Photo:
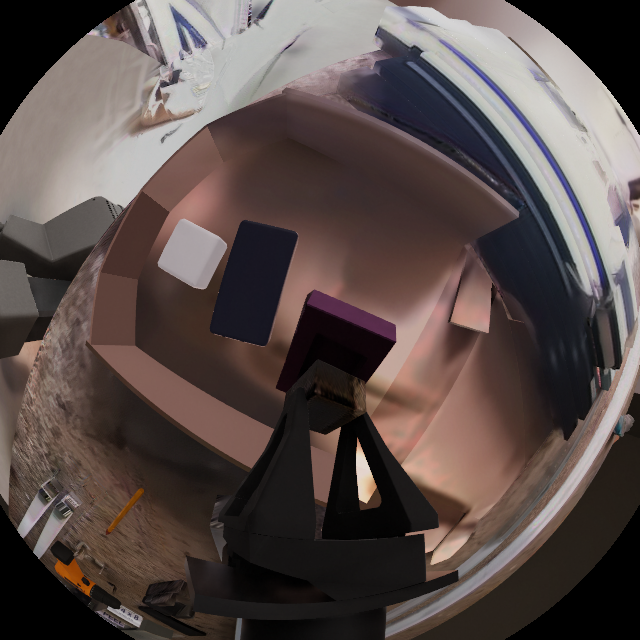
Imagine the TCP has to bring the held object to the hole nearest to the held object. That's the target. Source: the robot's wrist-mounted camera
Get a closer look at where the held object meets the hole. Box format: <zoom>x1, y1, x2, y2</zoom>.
<zoom>240, 290, 380, 430</zoom>
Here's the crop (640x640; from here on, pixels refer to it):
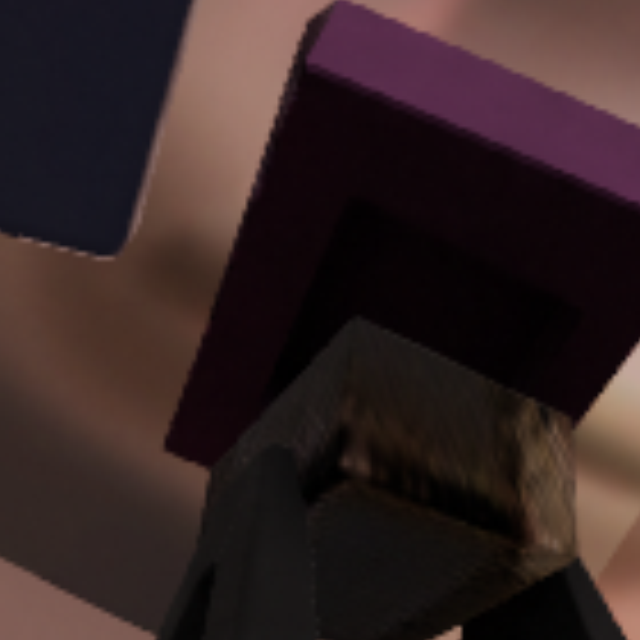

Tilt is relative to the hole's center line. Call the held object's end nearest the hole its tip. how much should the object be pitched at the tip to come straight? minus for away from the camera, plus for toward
-8°

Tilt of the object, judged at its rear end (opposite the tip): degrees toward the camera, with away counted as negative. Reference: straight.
-8°

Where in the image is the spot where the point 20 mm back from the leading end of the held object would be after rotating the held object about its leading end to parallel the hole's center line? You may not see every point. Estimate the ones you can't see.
(345, 566)

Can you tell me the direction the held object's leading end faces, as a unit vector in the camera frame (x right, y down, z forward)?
[0.10, -0.68, 0.73]

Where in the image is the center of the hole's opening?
(409, 362)

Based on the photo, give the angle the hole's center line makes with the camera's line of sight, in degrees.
46°

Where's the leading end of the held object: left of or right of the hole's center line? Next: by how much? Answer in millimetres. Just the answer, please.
Left, 0.7 mm

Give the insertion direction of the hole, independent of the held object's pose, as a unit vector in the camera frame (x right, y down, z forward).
[0.22, -0.54, 0.81]

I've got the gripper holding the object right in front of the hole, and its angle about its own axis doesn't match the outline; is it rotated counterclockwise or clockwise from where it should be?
It's rotated 11° clockwise from where it should be.

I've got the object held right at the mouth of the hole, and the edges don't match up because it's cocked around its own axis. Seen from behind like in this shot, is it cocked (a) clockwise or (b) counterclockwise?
a

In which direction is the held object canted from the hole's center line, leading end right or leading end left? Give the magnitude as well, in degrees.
Left, 8°

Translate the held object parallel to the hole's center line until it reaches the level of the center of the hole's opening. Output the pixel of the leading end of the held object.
(405, 358)

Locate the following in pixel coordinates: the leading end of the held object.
(381, 443)

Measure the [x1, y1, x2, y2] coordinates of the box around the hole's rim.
[251, 194, 596, 496]

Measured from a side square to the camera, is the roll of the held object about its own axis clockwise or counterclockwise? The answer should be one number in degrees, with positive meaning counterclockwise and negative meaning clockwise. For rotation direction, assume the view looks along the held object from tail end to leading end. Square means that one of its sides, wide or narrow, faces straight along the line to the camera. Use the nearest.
-26

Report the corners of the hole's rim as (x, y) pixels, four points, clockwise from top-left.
(349, 194), (596, 298), (458, 496), (251, 413)

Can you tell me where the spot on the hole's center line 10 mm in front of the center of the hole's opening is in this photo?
(395, 413)
